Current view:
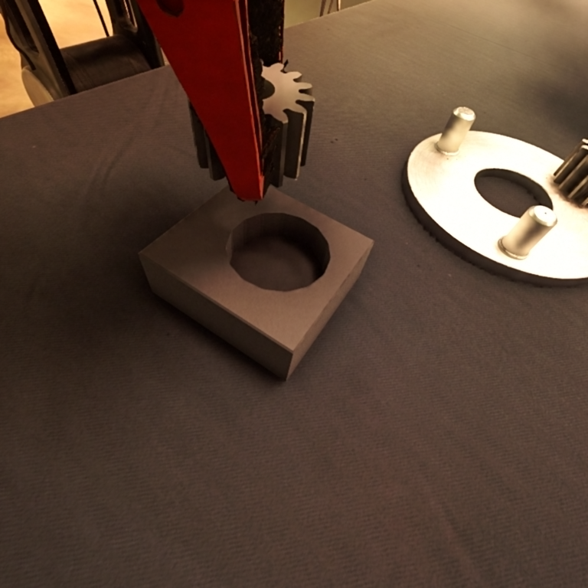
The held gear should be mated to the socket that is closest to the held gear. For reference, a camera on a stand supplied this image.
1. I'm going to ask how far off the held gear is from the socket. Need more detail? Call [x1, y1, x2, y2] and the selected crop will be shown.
[90, 90, 350, 350]
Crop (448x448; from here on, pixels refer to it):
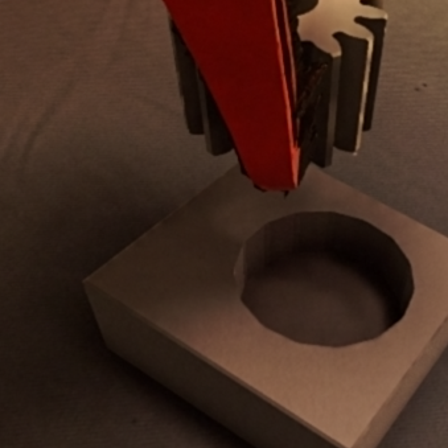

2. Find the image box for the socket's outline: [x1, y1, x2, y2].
[234, 211, 414, 347]

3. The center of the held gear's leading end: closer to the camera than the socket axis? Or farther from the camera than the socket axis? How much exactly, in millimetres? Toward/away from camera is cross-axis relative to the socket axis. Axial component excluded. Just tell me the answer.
23.3 mm farther

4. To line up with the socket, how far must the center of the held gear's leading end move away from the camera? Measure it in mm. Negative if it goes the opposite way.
-23.3

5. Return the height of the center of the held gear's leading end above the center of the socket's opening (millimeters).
27.1

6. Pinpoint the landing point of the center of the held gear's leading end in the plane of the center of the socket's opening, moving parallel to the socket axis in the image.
x=277, y=203

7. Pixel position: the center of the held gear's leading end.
x=278, y=111

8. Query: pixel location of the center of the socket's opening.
x=325, y=273

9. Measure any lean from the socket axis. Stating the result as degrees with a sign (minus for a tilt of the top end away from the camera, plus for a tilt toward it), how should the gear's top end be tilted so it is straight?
-2°

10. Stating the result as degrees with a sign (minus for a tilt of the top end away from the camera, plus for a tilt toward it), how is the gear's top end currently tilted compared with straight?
+2°

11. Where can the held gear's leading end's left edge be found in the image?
x=183, y=103
